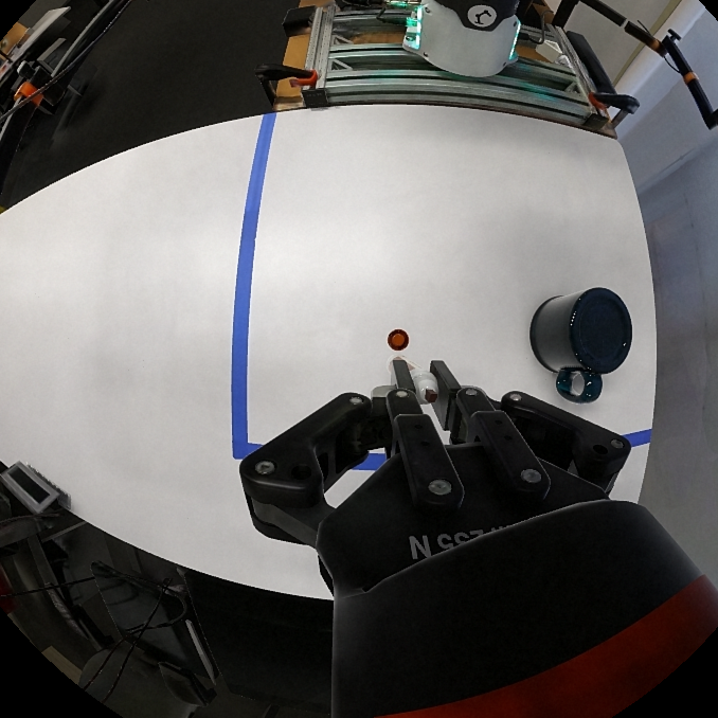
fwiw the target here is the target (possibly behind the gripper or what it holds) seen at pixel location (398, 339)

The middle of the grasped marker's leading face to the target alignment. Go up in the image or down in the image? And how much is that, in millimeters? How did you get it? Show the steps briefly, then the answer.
Leading end at (397, 364), target at (398, 339)
Gap along the axis ≈ 15.0 mm
Pushed straight on, it lands at (396, 363)
Its miss has a component of 24.2 px down in the image
Scale that way ≈ 1.22 px/mm
Offset = 24.2 / 1.22 = 19.8 mm
So: Up, 19.8 mm

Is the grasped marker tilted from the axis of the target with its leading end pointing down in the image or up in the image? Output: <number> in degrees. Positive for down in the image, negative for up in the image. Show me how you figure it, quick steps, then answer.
Leading end at (397, 364)
50 mm back along its center line: (408, 375)
If it were straight, that would be at (400, 368)
The difference has a component of 6.4 px down in the image
At about 1.62 px/mm, that's 6.4 / 1.62 = 4.0 mm
Its rear end leans asin(4.0 / 50) = 5° that way, so its leading end points up in the image
So: -5

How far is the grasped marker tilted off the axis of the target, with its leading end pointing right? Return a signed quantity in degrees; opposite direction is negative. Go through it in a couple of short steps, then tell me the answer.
Leading end at (397, 364)
50 mm back along its center line: (408, 375)
If it were straight, that would be at (400, 368)
The difference has a component of 8.1 px right
At about 1.62 px/mm, that's 8.1 / 1.62 = 5.0 mm
Its rear end leans asin(5.0 / 50) = 6° that way, so its leading end points left
So: -6
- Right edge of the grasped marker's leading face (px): (408, 364)
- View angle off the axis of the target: 3°
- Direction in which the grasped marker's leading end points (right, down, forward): [-0.04, 0.00, 1.00]
